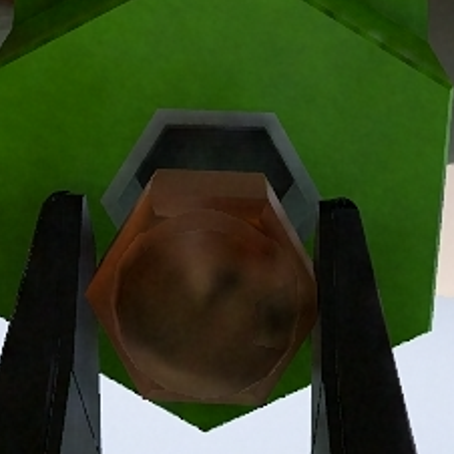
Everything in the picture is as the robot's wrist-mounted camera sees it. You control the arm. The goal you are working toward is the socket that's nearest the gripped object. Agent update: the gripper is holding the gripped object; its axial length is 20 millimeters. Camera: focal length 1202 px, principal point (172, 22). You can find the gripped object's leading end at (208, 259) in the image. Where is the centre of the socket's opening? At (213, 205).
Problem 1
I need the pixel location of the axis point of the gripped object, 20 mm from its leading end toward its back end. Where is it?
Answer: (204, 322)

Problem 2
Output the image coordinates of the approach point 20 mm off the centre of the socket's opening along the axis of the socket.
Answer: (211, 291)

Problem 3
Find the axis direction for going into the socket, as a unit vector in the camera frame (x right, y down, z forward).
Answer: [0.04, -0.26, 0.96]

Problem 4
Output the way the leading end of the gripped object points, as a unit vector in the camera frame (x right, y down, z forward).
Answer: [0.04, -0.04, 1.00]

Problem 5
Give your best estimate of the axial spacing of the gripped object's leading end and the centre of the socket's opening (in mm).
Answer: 22.5 mm

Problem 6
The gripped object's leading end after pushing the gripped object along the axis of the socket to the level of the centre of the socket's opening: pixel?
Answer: (210, 167)

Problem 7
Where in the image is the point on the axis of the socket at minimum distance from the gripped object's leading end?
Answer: (211, 303)

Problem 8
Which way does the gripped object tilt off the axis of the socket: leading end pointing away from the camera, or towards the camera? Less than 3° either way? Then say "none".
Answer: away

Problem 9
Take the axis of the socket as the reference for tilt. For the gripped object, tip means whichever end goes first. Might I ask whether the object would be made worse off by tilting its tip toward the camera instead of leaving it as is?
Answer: No

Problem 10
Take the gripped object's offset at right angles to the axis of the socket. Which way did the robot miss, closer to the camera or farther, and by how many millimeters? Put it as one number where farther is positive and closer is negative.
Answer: -4.5 mm

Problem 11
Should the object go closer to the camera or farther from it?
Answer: Farther
